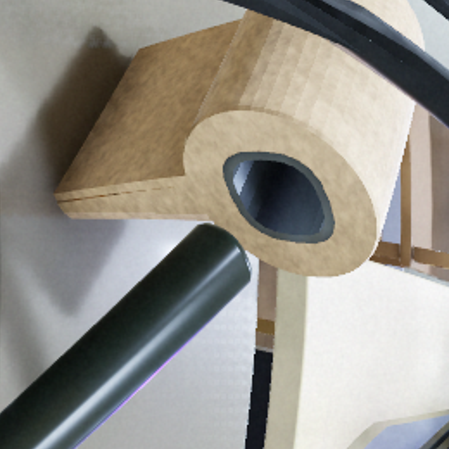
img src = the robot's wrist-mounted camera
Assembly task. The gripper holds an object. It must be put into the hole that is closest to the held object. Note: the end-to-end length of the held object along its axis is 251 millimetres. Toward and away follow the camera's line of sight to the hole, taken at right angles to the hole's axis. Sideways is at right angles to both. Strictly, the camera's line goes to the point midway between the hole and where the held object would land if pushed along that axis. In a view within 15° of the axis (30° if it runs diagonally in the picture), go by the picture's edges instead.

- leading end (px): (231, 246)
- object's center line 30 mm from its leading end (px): (53, 416)
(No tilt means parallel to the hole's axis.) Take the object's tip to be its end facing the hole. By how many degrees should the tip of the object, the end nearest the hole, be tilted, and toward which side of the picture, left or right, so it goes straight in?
17.3° to the left
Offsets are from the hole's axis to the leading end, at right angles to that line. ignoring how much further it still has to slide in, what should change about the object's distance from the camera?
make it farther
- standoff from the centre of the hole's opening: 18.2 mm
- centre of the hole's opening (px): (278, 198)
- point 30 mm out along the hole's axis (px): (201, 369)
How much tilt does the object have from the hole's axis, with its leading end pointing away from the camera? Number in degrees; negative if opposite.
-13.3
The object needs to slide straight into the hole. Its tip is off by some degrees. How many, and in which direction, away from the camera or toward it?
13.3 degrees, toward the camera.
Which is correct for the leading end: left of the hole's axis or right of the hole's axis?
left
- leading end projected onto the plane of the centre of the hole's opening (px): (273, 147)
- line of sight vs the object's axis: 66.6°
